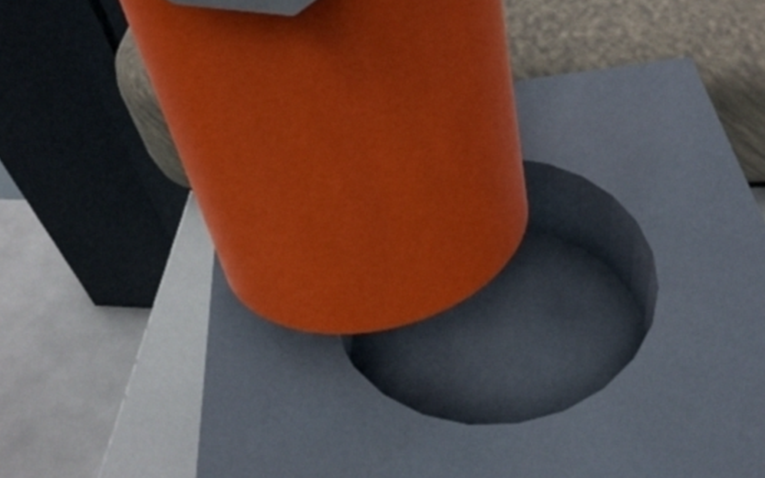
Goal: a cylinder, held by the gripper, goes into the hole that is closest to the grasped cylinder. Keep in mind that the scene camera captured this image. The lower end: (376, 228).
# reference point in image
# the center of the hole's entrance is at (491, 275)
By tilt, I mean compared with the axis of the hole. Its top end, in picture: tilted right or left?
left

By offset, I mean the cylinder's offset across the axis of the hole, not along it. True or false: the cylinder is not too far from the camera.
False

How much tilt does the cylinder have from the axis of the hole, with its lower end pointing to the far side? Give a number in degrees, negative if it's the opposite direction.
-13

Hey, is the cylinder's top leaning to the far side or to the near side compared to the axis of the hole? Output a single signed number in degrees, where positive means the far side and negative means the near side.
13

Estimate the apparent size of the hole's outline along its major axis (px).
329

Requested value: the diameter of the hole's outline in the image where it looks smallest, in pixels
264

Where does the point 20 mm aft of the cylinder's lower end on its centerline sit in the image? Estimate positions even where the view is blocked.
(349, 120)

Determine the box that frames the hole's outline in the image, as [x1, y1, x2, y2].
[330, 158, 657, 425]

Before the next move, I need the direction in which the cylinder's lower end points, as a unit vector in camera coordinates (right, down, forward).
[0.15, 0.80, 0.58]

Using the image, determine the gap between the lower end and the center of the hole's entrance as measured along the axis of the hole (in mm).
8
